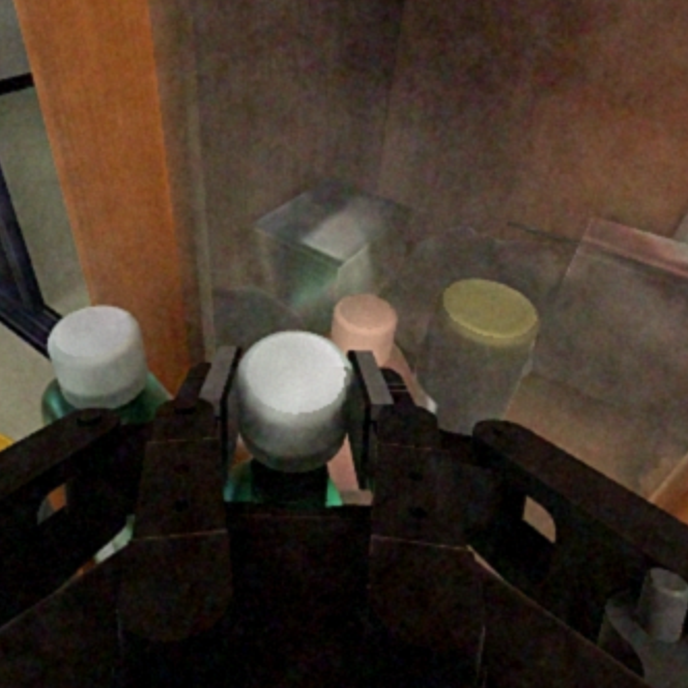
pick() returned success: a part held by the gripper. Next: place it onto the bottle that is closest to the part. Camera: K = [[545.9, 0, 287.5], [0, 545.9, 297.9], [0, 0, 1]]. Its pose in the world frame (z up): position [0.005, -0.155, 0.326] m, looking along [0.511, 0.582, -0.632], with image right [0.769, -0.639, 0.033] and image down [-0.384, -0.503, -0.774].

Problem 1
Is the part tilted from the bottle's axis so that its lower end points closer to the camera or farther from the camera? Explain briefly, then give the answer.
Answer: If it were straight, the part would be seen about 38° from end-on
It's seen about 32° from end-on
Its top leans 38 - 32 = 6° closer to the camera, so its lower end points farther from the camera
Answer: Farther
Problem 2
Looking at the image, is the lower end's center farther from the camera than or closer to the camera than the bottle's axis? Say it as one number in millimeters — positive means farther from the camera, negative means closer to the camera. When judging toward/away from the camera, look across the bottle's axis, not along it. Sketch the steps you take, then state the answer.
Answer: Lower end at (293, 421), bottle at (289, 472)
Gap along the axis ≈ 6.5 mm
Pushed straight on, it lands at (292, 435)
Its miss has a component of 36.4 px farther from the camera
Scale that way ≈ 3.0 px/mm
Offset = 36.4 / 3.0 = 12.1 mm
Answer: 12.1
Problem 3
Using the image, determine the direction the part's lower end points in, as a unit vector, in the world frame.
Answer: [0.08, 0.08, -0.99]
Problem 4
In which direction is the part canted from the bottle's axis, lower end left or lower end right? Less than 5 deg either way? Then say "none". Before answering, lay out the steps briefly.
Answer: Lower end at (293, 421)
20 mm back along its center line: (295, 380)
If it were straight, that would be at (296, 373)
The difference has a component of 0.1 px left
At about 3.84 px/mm, that's 0.1 / 3.84 = 0.0 mm
Its top leans asin(0.0 / 20) = 0° that way
Answer: none
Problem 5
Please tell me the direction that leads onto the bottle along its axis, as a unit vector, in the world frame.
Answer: [0.00, 0.00, -1.00]
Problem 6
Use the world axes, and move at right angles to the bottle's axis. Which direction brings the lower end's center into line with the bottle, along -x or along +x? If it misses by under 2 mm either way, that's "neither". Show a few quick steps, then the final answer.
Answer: Move right ≈ -0.3 mm, along [0.73, -0.68, 0.00]
Move farther from the camera ≈ -12.1 mm, along [0.68, 0.73, 0.00]
x: -0.3 × 0.73 + -12.1 × 0.68 = -8.4 mm
Answer: -x
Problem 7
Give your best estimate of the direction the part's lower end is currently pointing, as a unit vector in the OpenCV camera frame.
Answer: [-0.03, 0.70, 0.71]
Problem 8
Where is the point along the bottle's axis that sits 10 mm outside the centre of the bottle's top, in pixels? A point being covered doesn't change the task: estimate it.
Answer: (290, 450)
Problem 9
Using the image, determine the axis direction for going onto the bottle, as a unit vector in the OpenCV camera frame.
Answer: [-0.03, 0.77, 0.63]
